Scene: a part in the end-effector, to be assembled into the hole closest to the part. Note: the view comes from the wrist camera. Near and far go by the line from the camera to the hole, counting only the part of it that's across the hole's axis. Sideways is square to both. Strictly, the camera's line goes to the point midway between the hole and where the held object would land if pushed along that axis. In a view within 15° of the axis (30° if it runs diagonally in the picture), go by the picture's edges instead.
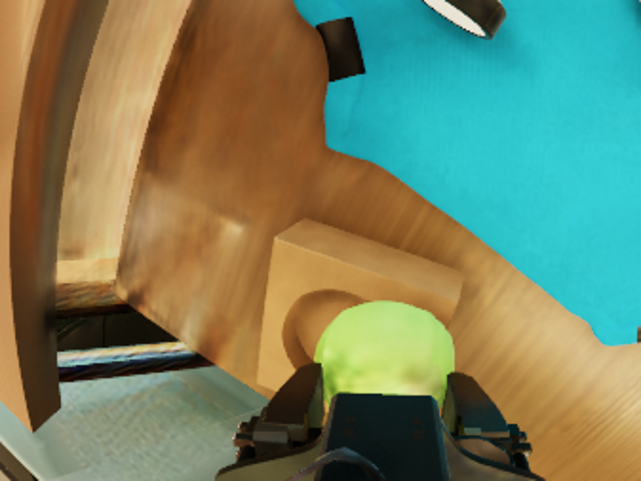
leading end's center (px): [385, 364]
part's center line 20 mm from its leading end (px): [385, 391]
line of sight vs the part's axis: 34°
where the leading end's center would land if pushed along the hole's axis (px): [393, 347]
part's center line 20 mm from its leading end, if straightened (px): [374, 390]
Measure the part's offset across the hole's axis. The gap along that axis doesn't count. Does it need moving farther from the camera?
Yes.
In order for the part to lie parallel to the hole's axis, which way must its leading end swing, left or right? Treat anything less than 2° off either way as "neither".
right
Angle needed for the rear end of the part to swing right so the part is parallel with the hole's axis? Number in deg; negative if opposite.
-13
